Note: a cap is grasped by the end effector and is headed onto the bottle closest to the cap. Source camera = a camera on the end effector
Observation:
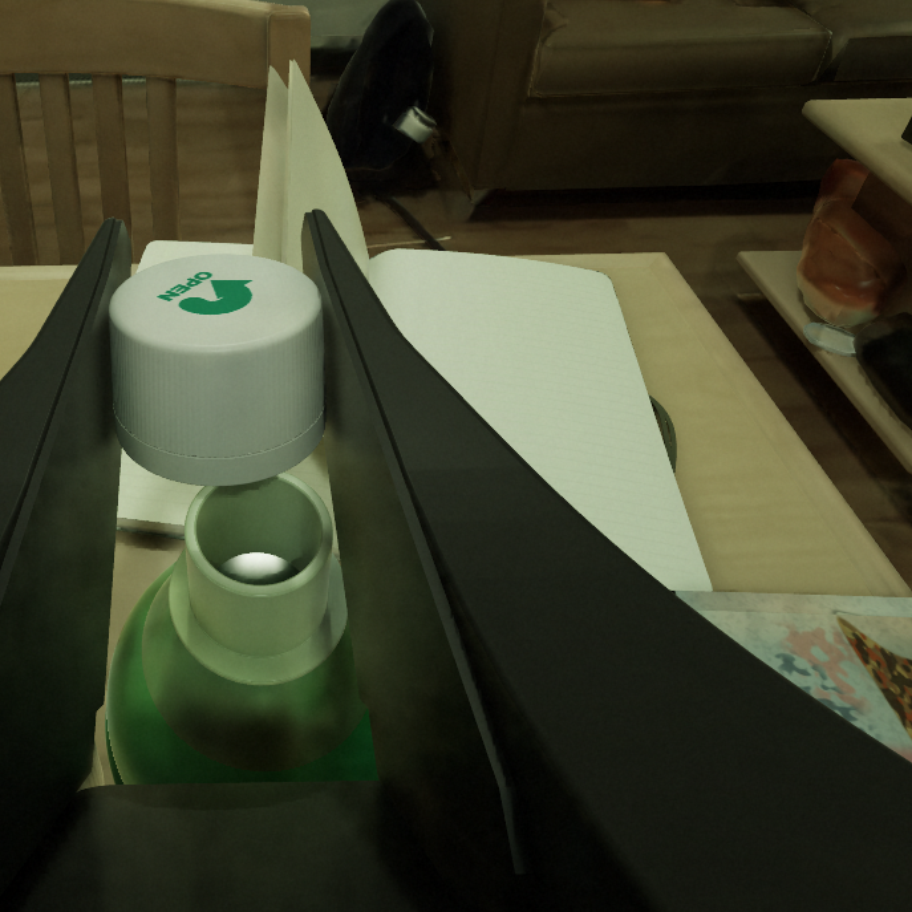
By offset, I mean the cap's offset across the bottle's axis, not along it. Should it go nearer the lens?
No
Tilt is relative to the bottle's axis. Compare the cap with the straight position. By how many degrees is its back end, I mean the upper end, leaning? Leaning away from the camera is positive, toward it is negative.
+13.5°
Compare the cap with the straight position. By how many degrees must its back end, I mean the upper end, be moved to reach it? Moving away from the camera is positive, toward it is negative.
-13.5°
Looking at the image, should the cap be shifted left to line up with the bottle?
No
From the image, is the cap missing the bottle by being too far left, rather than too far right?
Yes
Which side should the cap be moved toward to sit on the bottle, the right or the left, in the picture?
right
